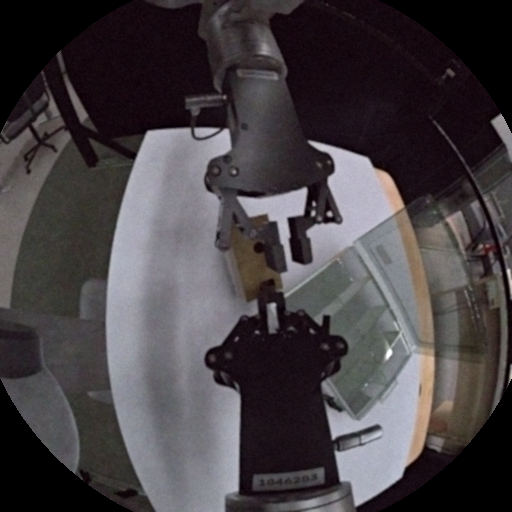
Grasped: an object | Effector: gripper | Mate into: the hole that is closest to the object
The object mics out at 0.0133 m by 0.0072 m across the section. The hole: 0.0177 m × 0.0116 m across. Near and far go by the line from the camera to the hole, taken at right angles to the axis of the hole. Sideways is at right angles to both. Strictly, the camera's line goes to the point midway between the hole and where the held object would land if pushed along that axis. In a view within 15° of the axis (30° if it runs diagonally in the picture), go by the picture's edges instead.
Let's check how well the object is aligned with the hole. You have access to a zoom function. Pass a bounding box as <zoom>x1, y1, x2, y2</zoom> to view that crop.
<zoom>230, 230, 330, 330</zoom>
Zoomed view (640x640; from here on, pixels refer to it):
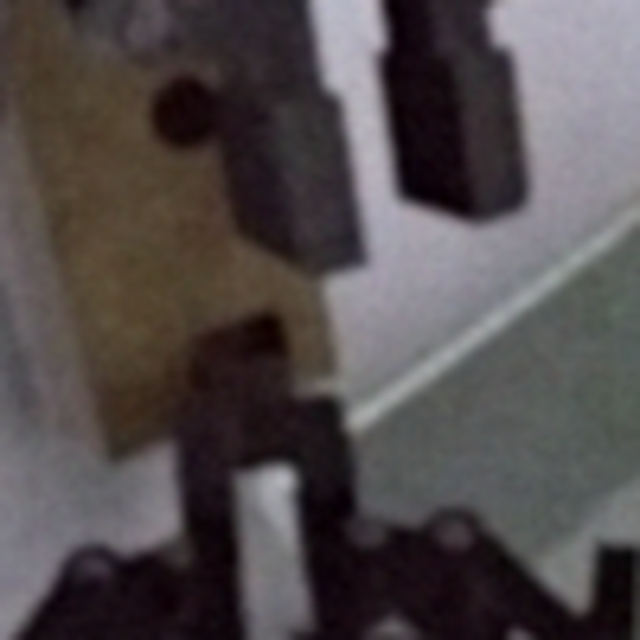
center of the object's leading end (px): (252, 378)
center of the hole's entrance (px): (239, 356)
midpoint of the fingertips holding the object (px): (260, 447)
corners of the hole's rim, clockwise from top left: (182, 340), (280, 304), (293, 370), (198, 408)
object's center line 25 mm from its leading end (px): (263, 461)
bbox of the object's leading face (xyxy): [206, 351, 298, 404]
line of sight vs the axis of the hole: 30°
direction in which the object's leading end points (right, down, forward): [0.01, -0.29, 0.96]
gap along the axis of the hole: 10 mm
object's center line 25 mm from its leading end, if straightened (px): (338, 420)
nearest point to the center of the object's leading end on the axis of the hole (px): (268, 369)
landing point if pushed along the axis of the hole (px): (224, 364)
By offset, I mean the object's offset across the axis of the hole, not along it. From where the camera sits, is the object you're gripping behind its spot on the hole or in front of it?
In front
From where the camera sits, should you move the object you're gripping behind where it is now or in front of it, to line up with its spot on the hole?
Behind
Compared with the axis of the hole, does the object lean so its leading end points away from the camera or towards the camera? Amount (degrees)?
away, 16°
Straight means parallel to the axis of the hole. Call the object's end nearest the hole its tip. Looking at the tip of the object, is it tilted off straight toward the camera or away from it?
Away
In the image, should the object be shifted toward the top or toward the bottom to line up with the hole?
Toward the top
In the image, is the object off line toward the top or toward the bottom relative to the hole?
Toward the bottom
